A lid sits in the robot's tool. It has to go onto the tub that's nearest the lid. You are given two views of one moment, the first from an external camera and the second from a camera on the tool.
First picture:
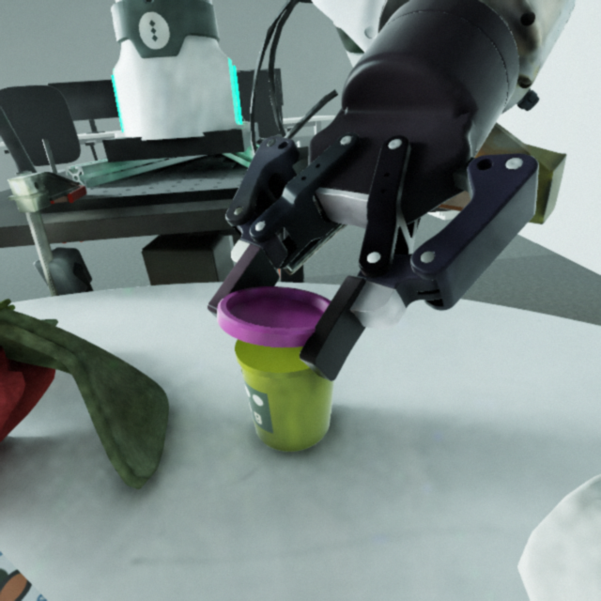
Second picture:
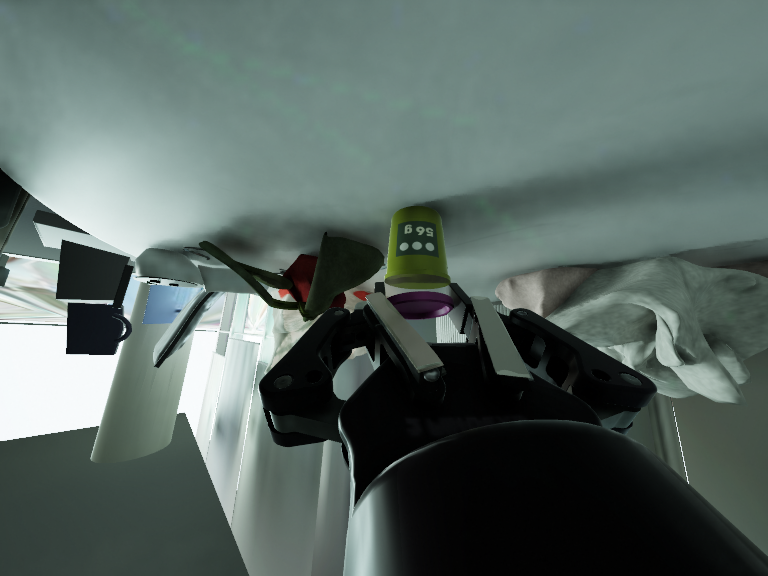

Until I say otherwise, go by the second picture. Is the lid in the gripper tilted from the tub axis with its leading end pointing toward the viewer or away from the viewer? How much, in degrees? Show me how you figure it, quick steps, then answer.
If it were straight, the lid would be seen about 82° from end-on
It's seen about 73° from end-on
Its rear end leans 82 - 73 = 9° toward the viewer, so its leading end points away from the viewer
=> 9° away

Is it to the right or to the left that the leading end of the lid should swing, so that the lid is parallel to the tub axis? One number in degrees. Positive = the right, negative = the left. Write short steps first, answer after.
Leading end at (417, 303)
10 mm back along its center line: (418, 316)
If it were straight, that would be at (416, 317)
The difference has a component of 1.2 px to the right
At about 1.43 px/mm, that's 1.2 / 1.43 = 0.8 mm
Its rear end leans asin(0.8 / 10) = 5° that way, so its leading end points to the left
=> +5

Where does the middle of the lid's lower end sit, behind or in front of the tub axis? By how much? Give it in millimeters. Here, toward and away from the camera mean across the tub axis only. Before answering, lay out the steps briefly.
The second picture: leading end at (417, 303), tub at (416, 282)
The first picture: leading end at (278, 319), tub at (287, 341)
Let g be the gap along the axis, d the offset away from the second picture's camera, and s the offset to the right in the second picture
s ≈ 0.8 mm
In the second picture it looks 14.9 mm out along the axis: 0.97 g + 0.23 d = 14.9
In the first picture it looks 9.1 mm out along the axis: 0.85 g - 0.42 d - 0.3 s = 9.1
Solving: g = 13.9 mm, d = 6.0 mm
=> 6.0 mm behind
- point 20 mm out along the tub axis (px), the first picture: (283, 300)
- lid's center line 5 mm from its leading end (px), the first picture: (279, 308)
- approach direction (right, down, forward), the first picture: [0.07, 0.90, 0.44]
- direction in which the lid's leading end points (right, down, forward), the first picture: [-0.08, 0.93, 0.35]
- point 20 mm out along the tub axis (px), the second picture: (415, 310)
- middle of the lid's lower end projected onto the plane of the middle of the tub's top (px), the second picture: (417, 284)
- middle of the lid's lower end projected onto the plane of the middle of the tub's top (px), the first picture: (281, 348)
